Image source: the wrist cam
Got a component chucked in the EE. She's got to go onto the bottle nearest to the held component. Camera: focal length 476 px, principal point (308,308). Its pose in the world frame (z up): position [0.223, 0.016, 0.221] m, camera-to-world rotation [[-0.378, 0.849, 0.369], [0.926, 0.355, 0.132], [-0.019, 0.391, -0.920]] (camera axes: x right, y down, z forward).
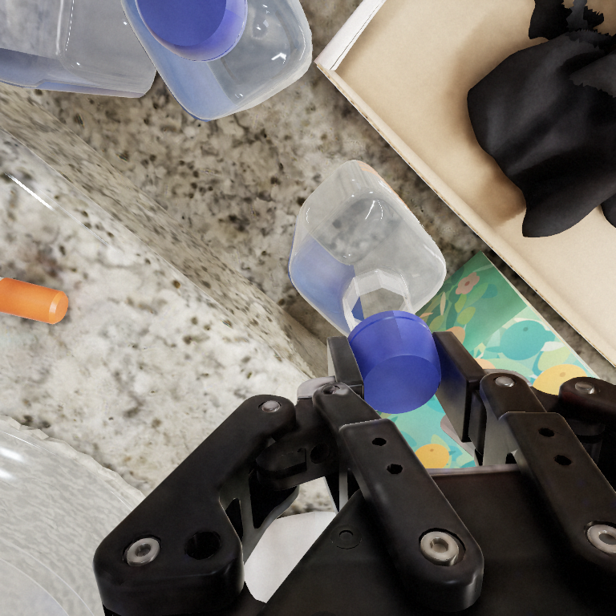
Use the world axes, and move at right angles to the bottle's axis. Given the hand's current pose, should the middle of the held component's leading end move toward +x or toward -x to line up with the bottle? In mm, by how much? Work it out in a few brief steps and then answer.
Move to the right ≈ 0.3 mm, along [-0.65, 0.76, 0.00]
Move further from the camera ≈ -8.6 mm, along [0.76, 0.65, 0.00]
x: 0.3 × -0.65 + -8.6 × 0.76 = -6.7 mm
Answer: -x, 6.7 mm

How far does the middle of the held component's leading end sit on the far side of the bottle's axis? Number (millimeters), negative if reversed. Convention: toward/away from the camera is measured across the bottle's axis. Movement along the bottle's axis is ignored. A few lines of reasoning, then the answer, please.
Leading end at (387,345), bottle at (380,317)
Gap along the axis ≈ 7.0 mm
Pushed straight on, it lands at (385,337)
Its miss has a component of 20.7 px further from the camera
Scale that way ≈ 2.42 px/mm
Offset = 20.7 / 2.42 = 8.6 mm
Answer: +8.6

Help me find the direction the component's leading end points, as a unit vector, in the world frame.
[-0.12, -0.13, -0.98]

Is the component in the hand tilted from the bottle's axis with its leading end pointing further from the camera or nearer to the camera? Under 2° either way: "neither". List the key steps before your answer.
If it were straight, the component would be seen about 29° from end-on
It's seen about 39° from end-on
Its back end leans 39 - 29 = 10° further from the camera, so its leading end points nearer to the camera
Answer: nearer

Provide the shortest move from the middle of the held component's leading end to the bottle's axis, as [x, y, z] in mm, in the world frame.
[-6.7, -5.3, 0.0]

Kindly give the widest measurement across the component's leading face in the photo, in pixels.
89 px

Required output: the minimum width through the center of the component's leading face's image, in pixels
68 px

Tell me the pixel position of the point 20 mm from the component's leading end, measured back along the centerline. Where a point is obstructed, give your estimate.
(400,382)

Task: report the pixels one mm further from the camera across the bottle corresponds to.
2.5

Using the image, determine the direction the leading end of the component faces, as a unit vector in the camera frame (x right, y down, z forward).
[-0.06, -0.53, 0.85]

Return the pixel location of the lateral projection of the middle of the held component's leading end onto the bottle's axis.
(382,325)

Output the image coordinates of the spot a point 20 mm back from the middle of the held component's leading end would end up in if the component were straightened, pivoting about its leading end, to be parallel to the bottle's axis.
(396,374)

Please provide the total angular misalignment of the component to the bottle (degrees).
10°
